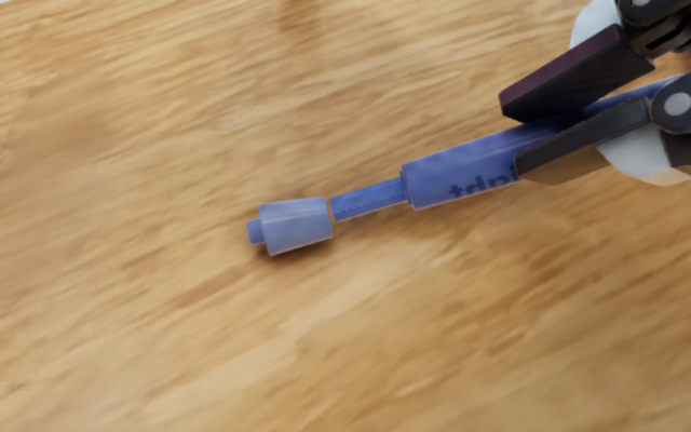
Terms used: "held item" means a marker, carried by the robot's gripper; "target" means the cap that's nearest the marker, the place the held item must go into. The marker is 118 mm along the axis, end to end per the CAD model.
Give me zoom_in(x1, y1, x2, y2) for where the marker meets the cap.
zoom_in(300, 140, 430, 270)
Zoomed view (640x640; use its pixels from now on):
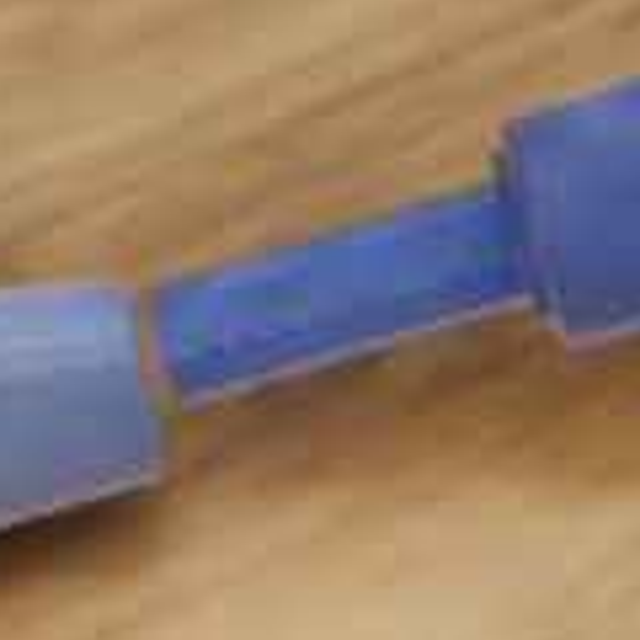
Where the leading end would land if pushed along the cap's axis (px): (136, 351)
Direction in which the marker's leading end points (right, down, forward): [-0.95, 0.29, 0.11]
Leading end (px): (166, 345)
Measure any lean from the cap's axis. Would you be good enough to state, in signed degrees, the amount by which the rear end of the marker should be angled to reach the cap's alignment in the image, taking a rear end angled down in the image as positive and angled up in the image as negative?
+5.3°
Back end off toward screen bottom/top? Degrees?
Toward screen top, 5.3°
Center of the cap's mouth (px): (140, 376)
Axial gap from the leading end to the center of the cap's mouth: 2.1 mm
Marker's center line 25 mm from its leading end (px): (510, 239)
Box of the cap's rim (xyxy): [120, 285, 159, 468]
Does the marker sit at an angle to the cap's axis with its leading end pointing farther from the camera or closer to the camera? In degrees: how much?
Farther, 10.4 degrees
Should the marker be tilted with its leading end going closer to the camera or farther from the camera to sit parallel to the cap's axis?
Closer
